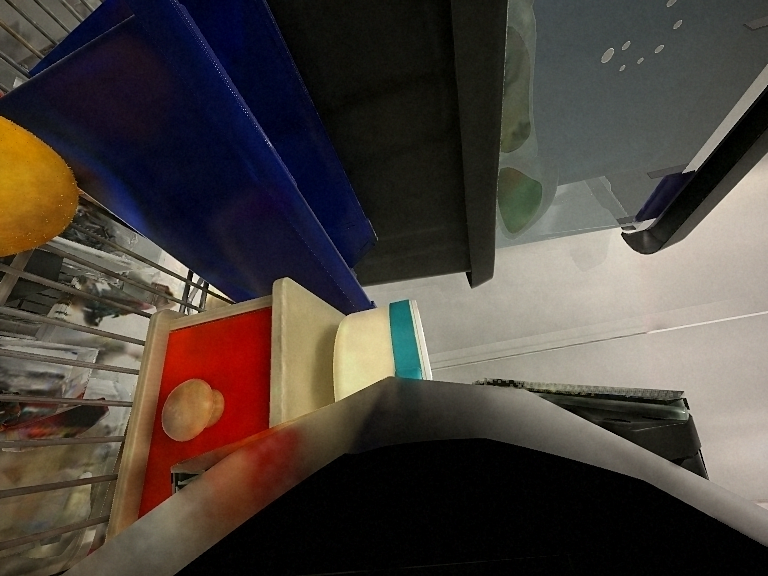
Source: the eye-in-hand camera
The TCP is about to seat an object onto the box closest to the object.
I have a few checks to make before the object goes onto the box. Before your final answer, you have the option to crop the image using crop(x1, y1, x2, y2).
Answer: crop(130, 116, 590, 576)
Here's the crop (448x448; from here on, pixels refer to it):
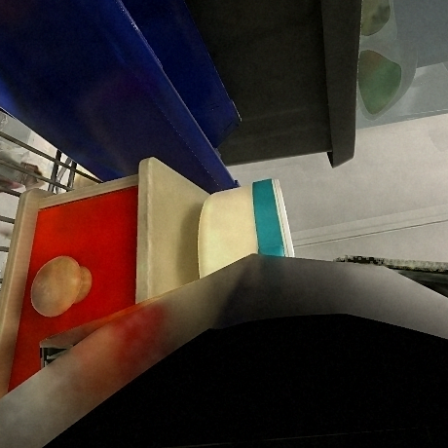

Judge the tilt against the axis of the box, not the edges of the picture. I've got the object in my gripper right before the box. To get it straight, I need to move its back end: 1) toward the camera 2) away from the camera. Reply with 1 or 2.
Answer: 1

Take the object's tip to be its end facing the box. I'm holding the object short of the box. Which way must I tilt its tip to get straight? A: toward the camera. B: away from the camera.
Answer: B

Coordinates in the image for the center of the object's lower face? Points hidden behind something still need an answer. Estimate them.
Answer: [217, 267]

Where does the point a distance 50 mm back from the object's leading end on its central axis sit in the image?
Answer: [279, 258]

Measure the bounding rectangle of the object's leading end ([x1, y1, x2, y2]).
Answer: [196, 199, 232, 349]

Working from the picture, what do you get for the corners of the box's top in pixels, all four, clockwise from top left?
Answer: [149, 152], [225, 203], [241, 357], [146, 445]

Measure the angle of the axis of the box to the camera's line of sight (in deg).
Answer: 66°

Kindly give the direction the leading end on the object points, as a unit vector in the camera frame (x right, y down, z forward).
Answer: [-0.98, 0.18, 0.07]

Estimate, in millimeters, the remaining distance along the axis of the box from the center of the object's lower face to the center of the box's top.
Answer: 13.3 mm

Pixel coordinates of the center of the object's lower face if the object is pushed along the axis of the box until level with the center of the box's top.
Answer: [202, 270]
